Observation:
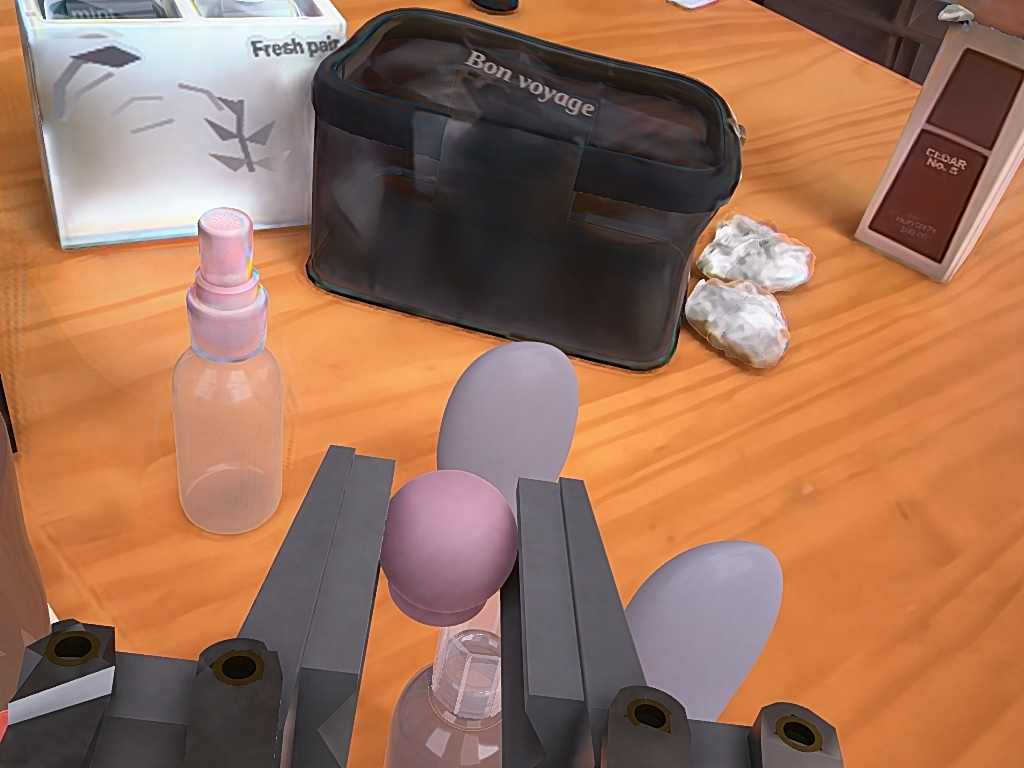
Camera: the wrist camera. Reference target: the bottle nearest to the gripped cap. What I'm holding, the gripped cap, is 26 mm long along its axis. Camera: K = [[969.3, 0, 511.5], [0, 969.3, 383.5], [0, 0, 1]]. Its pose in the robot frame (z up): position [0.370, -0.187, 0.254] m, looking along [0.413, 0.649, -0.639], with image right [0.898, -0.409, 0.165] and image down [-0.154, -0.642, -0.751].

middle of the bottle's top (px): (487, 623)
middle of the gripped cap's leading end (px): (438, 584)
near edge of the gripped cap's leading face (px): (428, 626)
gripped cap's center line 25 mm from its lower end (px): (456, 495)
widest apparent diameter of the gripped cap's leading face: 102 px
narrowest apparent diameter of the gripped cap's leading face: 83 px
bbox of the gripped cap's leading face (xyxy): [387, 544, 489, 627]
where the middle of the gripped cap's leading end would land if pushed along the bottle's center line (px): (430, 626)
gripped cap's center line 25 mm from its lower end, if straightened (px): (455, 494)
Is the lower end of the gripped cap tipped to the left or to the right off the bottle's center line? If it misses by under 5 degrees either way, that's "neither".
neither
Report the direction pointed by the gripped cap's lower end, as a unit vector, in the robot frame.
[0.00, 0.01, -1.00]
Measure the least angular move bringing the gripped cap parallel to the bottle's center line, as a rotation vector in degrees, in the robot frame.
[-1, 0, 0]
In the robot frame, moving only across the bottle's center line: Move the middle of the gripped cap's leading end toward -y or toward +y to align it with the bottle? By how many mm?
-y, 3 mm
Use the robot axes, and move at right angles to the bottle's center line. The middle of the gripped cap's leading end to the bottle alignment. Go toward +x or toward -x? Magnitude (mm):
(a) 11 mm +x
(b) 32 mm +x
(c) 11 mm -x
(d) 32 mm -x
a
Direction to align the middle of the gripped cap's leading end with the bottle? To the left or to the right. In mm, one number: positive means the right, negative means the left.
11
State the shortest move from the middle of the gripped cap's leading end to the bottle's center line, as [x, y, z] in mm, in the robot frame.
[11.1, -2.7, 0.0]
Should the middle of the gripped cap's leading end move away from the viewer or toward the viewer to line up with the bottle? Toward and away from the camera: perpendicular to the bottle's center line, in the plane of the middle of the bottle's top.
away
